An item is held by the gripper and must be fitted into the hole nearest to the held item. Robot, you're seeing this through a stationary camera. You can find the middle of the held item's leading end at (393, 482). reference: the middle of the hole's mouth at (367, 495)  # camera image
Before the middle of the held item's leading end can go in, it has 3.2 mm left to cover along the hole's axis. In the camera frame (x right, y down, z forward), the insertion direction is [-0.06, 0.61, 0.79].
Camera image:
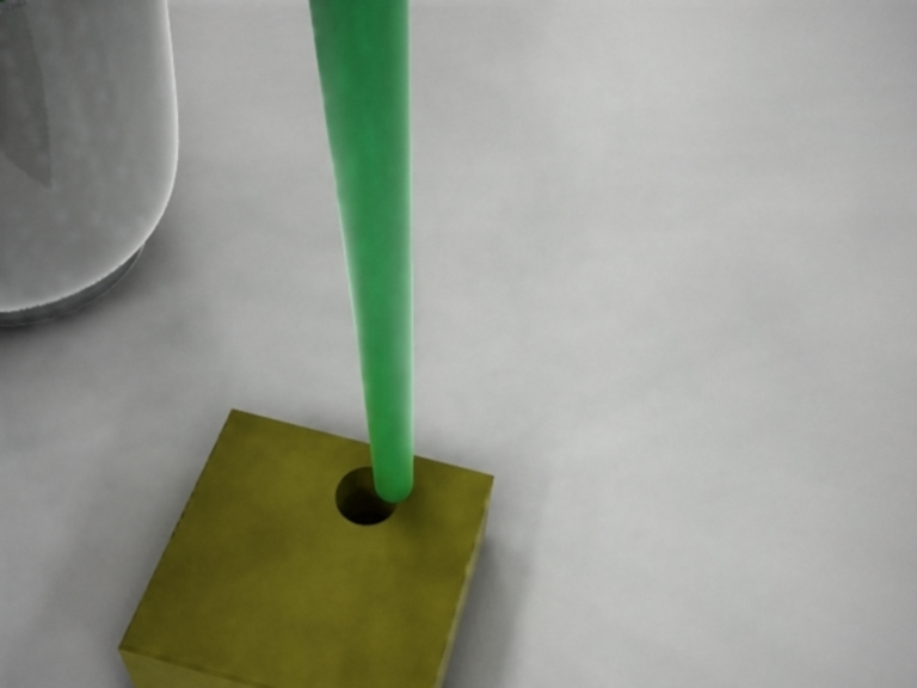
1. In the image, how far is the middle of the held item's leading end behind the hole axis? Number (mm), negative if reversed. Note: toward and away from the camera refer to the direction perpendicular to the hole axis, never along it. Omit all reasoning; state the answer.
1.0
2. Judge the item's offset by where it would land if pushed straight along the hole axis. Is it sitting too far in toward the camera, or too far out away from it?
Too far out away from it
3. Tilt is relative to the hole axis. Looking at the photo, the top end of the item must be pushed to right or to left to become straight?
right
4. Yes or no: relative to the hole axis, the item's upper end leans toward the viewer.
Yes
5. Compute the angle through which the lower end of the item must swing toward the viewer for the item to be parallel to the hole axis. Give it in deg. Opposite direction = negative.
17
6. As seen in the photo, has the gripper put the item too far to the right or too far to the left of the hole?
It has put it too far to the right.
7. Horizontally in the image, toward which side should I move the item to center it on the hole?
The left.
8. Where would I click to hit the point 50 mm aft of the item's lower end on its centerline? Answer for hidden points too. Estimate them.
(388, 405)
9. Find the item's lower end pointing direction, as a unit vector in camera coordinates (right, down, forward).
[-0.04, 0.35, 0.94]
